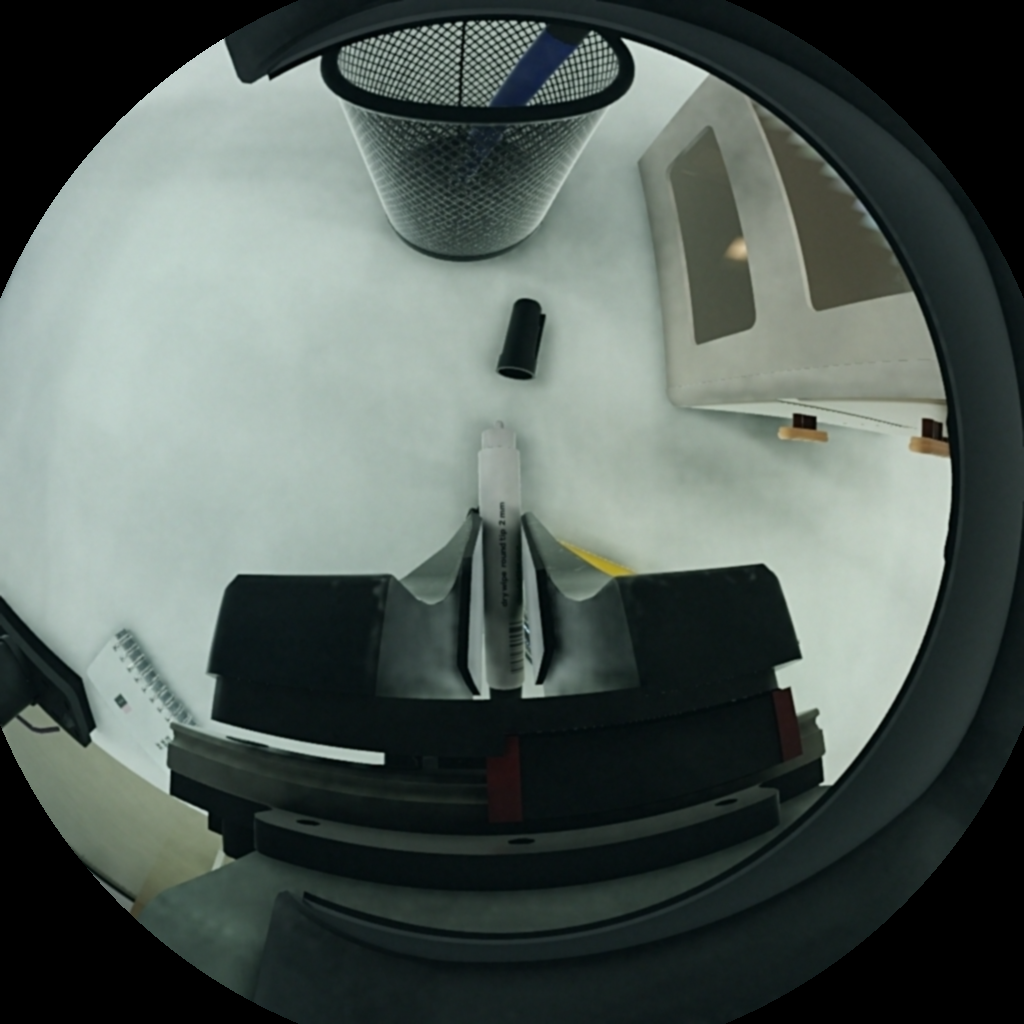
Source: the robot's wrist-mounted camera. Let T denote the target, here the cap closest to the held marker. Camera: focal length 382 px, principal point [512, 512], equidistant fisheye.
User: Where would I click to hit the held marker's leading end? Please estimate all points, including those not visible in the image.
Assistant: [499, 420]
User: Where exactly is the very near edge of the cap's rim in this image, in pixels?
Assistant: [516, 368]
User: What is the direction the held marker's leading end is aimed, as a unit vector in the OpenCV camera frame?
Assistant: [-0.03, -0.99, 0.11]
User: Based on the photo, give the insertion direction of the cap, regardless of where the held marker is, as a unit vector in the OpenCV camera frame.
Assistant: [0.16, -0.99, -0.05]
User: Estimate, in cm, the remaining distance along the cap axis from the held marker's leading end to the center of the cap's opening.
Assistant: 2.1 cm
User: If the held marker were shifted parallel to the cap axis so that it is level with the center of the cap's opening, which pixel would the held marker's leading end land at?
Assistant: [507, 371]
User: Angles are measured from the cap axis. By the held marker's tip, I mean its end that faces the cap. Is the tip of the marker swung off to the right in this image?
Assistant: No.
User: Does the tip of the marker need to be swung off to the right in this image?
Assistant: Yes.
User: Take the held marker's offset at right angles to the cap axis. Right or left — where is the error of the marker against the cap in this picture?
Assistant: Left
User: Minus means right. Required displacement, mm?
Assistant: -3 mm
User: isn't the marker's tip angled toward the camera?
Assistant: no
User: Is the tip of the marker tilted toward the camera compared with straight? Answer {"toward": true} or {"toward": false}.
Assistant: {"toward": false}
